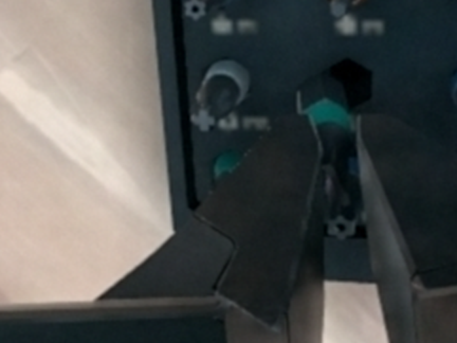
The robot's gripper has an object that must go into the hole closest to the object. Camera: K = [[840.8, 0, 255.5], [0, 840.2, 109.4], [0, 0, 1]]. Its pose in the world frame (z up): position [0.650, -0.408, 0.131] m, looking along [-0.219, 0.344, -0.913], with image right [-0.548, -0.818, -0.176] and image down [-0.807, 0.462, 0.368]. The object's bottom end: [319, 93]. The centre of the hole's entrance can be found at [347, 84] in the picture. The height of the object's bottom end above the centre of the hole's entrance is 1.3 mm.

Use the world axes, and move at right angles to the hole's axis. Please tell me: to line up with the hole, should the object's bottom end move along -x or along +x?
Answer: -x

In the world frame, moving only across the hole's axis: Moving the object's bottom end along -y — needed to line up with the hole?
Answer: Yes

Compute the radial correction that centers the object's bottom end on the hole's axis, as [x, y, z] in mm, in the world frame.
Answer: [-1.1, -3.8, 0.0]

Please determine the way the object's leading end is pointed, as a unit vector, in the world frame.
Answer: [0.16, 0.12, -0.98]

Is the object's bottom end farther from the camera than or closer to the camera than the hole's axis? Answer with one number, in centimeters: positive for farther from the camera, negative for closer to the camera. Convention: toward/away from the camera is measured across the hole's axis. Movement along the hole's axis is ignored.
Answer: 0.2

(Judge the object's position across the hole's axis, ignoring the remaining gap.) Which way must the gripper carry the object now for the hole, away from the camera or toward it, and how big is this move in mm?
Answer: Toward the camera, 2 mm.

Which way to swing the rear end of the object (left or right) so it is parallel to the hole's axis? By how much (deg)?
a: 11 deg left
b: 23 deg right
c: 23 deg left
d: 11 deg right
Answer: a

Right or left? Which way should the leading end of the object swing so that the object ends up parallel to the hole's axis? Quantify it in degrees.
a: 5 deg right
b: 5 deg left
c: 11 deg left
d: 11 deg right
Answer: d

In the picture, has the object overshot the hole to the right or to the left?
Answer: It has overshot to the left.

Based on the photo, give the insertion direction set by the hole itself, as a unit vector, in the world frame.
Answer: [0.00, 0.00, -1.00]

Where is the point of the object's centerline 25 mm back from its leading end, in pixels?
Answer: [336, 182]

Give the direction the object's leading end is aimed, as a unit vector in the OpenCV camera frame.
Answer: [-0.01, -0.43, 0.90]

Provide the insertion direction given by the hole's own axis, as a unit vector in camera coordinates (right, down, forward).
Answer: [0.18, -0.37, 0.91]

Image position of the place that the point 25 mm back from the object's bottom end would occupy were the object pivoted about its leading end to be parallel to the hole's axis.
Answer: [296, 168]

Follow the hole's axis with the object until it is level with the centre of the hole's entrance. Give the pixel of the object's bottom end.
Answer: [320, 90]
